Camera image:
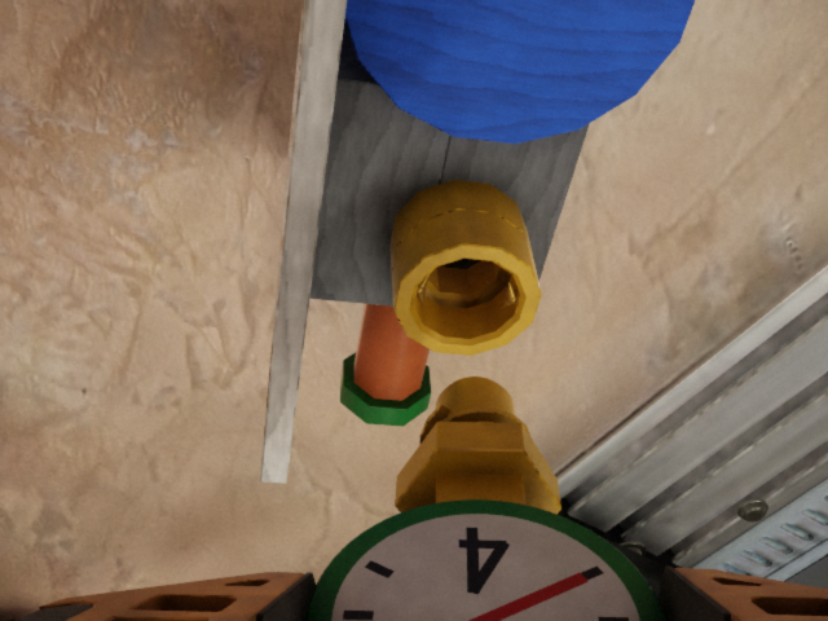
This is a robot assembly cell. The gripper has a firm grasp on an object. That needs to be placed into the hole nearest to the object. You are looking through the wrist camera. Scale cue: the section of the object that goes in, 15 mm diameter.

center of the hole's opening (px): [467, 303]
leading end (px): [474, 404]
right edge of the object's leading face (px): [512, 400]
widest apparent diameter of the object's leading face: 76 px
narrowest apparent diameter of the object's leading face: 62 px
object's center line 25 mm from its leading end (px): [477, 491]
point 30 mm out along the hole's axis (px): [483, 413]
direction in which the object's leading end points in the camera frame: [0.03, -0.50, 0.87]
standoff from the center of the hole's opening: 21 mm
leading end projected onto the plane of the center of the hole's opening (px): [464, 330]
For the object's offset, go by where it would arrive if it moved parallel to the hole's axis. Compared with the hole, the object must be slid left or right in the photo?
Right
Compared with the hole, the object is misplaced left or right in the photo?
Left
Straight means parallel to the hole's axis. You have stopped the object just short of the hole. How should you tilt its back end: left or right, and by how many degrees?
Right, 3°
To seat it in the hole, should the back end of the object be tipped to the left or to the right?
right
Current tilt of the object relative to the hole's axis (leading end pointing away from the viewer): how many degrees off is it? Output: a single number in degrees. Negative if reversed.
12
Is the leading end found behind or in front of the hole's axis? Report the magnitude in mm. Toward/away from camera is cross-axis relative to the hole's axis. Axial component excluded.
7 mm behind
